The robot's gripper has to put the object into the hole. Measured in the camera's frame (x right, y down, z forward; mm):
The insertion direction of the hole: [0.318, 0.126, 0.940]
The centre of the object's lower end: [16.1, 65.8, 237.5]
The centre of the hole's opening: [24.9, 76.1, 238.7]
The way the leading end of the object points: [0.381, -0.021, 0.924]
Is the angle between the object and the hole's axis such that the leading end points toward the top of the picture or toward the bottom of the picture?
Up
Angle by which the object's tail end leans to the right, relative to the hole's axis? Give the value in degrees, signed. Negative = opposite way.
-4
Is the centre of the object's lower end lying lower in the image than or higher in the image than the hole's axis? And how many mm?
10.1 mm higher
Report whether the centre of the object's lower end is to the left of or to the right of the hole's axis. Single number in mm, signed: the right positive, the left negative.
-7.5
